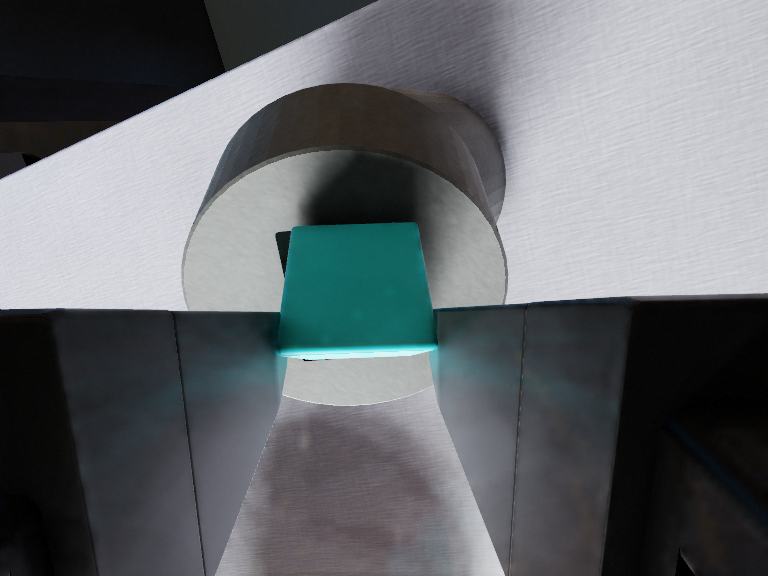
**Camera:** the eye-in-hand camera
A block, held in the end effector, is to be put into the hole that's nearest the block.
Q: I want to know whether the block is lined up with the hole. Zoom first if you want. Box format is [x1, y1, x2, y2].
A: [170, 140, 500, 470]
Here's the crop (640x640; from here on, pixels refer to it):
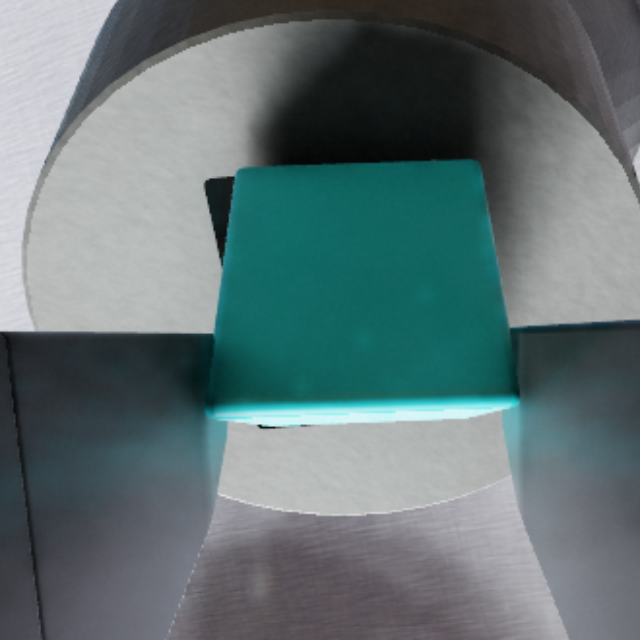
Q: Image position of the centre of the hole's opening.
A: [342, 305]
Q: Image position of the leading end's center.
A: [364, 297]
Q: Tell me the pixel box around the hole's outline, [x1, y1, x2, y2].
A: [202, 159, 462, 429]
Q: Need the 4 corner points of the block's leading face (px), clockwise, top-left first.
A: [234, 163], [480, 155], [472, 409], [265, 418]
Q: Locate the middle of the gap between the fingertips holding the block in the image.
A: [381, 369]
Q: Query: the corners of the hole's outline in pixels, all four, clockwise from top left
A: [202, 178], [443, 159], [462, 414], [257, 429]
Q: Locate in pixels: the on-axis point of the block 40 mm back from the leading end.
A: [370, 547]
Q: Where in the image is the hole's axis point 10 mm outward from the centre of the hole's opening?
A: [341, 355]
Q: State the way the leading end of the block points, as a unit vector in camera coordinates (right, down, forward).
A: [-0.05, -0.62, 0.79]
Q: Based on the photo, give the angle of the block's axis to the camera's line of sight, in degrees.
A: 39°
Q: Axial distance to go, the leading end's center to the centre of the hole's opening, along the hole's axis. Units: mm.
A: 3.2 mm
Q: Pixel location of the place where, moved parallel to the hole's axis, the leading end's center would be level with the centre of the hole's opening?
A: [364, 282]
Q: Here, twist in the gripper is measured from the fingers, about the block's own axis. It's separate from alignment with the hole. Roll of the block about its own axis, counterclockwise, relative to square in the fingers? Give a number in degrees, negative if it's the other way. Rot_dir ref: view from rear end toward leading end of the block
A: 1
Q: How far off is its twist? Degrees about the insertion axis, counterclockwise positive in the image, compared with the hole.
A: -4
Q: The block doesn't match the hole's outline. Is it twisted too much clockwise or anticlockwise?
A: clockwise
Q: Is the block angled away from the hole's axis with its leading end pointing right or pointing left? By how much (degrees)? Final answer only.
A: left, 1°
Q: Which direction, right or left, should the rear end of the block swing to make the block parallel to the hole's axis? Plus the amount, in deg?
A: left, 1°
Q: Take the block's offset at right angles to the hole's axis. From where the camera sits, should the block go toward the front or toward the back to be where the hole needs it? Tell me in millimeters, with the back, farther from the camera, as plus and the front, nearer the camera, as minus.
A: +3.9 mm
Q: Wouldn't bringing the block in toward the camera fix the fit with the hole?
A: No
